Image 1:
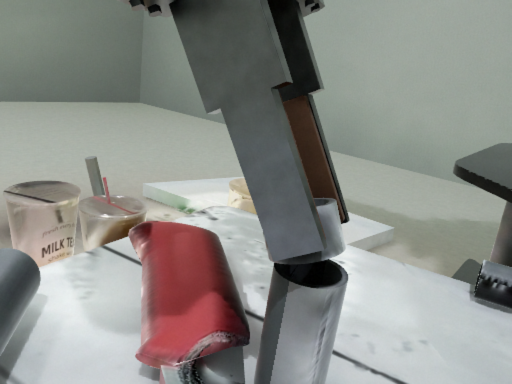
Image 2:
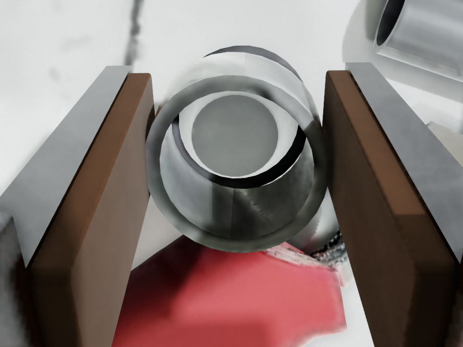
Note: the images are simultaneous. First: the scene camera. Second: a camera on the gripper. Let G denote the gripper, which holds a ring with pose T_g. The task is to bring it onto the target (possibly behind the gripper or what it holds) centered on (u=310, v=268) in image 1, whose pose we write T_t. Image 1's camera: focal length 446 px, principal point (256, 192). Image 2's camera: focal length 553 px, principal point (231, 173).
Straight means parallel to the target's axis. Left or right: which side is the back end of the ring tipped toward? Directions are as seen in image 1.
Left

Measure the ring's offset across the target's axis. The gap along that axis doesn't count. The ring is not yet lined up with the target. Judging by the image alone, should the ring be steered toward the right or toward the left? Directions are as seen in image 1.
Toward the right

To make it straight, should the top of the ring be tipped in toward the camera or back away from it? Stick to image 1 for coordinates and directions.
It should be tipped 9 degrees in toward the camera.

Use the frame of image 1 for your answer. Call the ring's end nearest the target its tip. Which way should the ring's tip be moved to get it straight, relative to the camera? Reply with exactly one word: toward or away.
away

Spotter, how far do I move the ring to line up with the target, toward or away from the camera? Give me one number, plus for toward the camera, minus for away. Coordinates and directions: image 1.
+0.9 mm

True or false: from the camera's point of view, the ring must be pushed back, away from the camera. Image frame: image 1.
False

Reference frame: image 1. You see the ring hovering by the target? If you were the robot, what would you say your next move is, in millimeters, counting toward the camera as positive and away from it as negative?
+0.9 mm
